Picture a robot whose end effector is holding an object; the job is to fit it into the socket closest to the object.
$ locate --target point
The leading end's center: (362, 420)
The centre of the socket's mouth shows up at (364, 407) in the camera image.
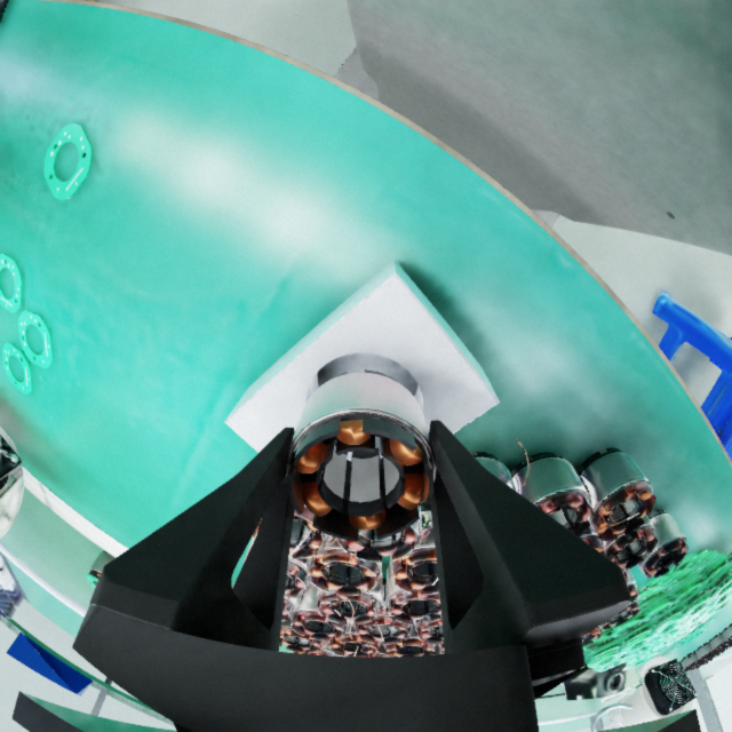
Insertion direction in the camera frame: [0.06, -0.42, 0.91]
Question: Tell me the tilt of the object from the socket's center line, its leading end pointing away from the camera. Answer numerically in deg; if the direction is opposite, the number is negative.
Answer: 5
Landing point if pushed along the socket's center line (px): (364, 407)
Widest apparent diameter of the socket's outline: 117 px
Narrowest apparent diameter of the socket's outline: 100 px
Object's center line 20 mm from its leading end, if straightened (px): (358, 454)
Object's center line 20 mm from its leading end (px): (361, 450)
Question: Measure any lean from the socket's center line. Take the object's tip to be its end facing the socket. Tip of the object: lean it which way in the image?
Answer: Right
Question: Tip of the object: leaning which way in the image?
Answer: Left
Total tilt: 6°
